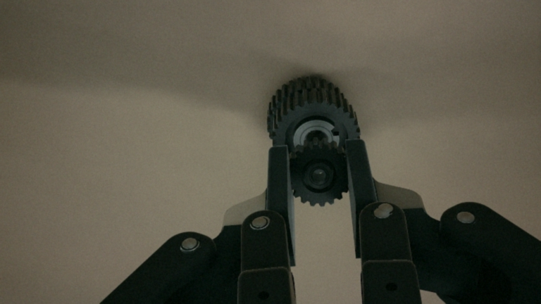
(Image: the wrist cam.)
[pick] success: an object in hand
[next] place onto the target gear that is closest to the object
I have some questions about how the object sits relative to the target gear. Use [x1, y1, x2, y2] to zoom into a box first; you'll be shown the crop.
[220, 60, 410, 250]
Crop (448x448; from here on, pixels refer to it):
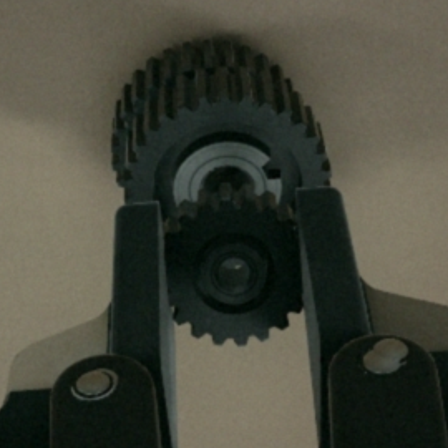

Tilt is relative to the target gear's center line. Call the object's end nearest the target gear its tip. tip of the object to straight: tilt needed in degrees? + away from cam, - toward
-17°

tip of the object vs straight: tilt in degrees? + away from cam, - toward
+17°

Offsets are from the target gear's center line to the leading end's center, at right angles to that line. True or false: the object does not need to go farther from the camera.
True

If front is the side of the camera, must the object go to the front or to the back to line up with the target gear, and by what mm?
To the front, 3.4 mm.
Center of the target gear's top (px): [227, 189]
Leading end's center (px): [232, 254]
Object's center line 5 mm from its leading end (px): [233, 264]
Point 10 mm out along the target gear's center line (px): [230, 223]
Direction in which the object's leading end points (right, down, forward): [0.06, -0.25, 0.97]
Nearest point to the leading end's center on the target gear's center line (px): [231, 235]
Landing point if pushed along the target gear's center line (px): [228, 207]
